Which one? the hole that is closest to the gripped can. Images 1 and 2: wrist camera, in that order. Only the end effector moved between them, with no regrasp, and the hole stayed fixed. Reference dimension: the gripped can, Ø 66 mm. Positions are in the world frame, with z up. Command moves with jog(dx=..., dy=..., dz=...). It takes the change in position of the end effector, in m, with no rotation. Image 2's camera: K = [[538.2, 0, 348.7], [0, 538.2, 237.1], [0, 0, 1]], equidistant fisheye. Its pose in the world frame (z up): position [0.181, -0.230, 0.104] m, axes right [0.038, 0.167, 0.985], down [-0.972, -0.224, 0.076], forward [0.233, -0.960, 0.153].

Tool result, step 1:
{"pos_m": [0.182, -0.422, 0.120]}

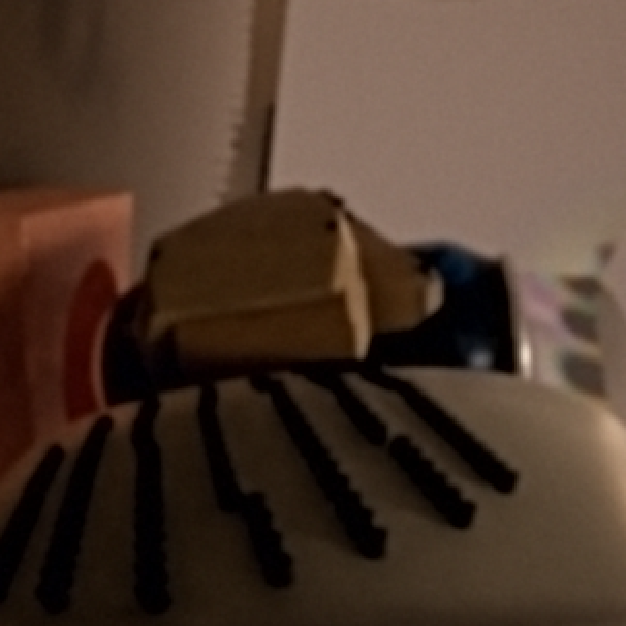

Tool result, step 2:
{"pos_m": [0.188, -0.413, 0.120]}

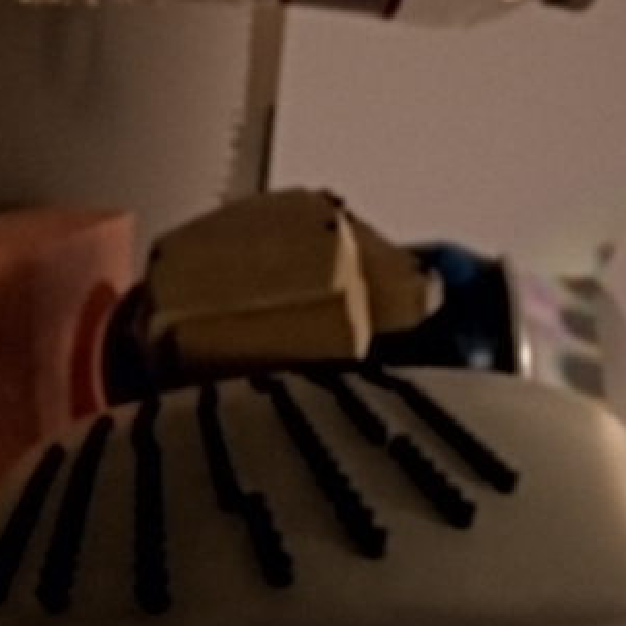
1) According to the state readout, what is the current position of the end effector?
[0.188, -0.413, 0.120]
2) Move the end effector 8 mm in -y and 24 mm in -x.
jog(dx=-0.024, dy=-0.008, dz=0.000)
